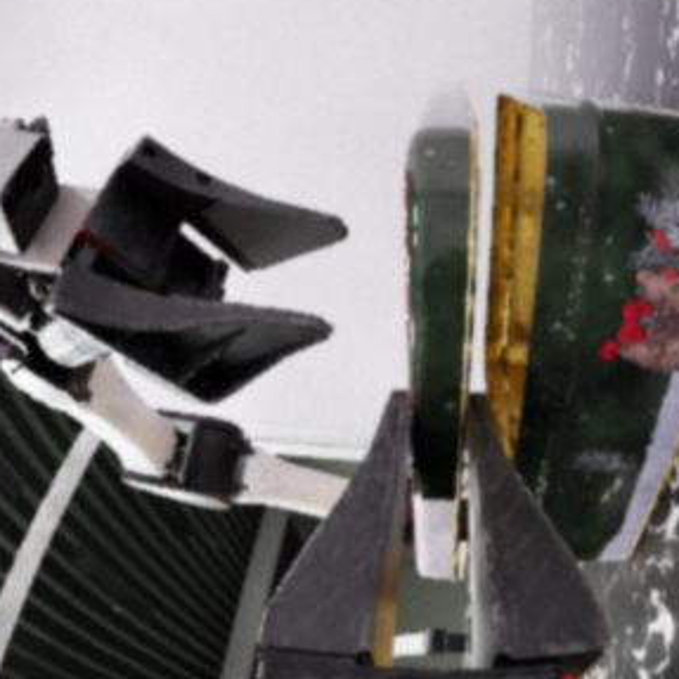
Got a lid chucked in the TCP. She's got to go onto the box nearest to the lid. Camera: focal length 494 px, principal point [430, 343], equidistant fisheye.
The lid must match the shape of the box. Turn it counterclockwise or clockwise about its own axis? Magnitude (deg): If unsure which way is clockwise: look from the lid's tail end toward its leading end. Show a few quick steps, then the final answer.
Across its leading end, its midline runs from [458, 447] to [470, 90]
Matched to the box, that would run from [458, 456] to [469, 89]
So it's rolled about 4° clockwise
Answer: 4 degrees counterclockwise
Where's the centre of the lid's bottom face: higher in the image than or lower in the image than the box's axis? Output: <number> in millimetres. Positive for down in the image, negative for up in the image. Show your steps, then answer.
Leading end at [464, 303], box at [501, 291]
Gap along the axis ≈ 16.3 mm
Pushed straight on, it lands at [503, 304]
Its miss has a component of 12.7 px down in the image
Scale that way ≈ 2.32 px/mm
Offset = 12.7 / 2.32 = 5.5 mm
Answer: 5.5
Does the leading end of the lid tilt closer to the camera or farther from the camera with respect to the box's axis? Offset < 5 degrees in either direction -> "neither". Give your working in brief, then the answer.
If it were straight, the lid would be seen about 89° from end-on
It's seen about 88° from end-on
Its tail end leans 89 - 88 = 1° closer to the camera, so its leading end points farther from the camera
Answer: neither
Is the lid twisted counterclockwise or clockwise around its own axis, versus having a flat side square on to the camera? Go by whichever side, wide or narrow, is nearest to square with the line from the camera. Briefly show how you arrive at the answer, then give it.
Across its leading end, its midline runs from [458, 447] to [470, 90]
Square to the camera, that would run from [459, 499] to [466, 106]
So it's rolled about 30° clockwise
Answer: Clockwise
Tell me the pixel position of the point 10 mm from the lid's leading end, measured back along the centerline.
[441, 302]
